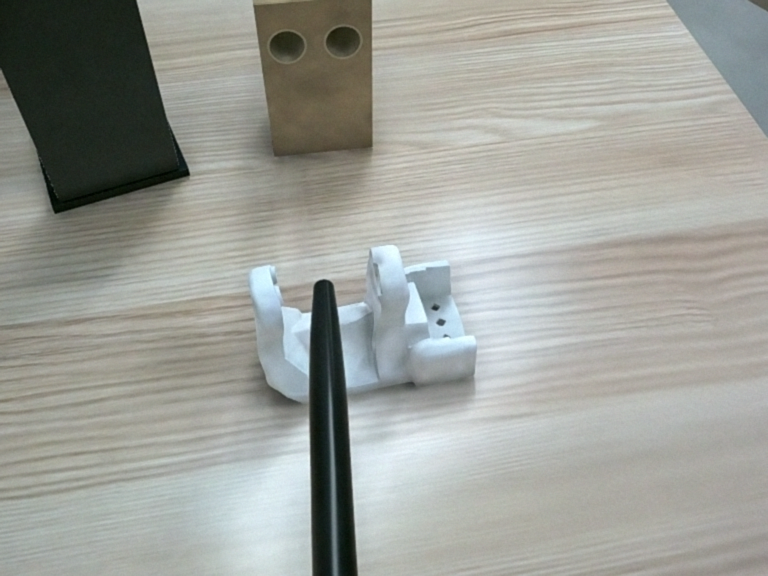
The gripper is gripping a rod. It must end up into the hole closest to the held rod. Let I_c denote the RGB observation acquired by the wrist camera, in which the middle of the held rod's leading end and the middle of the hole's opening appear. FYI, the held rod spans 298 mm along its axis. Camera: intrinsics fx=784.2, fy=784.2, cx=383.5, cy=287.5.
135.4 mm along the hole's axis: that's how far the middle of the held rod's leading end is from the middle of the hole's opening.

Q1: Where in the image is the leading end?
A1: (323, 283)
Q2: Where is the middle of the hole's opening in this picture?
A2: (287, 46)
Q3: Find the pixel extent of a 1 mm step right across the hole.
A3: 2.3
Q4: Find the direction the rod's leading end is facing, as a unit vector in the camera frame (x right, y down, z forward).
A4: [-0.08, -0.72, 0.69]
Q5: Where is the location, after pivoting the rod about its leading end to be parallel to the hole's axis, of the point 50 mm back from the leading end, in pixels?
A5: (341, 412)
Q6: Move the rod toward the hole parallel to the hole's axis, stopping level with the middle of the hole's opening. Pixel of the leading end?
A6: (291, 46)
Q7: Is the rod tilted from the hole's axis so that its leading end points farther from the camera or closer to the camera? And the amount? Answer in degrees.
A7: Farther, 7°
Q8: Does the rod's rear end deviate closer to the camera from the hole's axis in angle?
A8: Yes
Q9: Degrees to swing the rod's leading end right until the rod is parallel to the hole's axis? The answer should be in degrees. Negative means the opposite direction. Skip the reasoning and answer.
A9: -4
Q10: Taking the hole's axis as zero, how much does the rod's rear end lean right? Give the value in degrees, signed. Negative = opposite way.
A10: -4
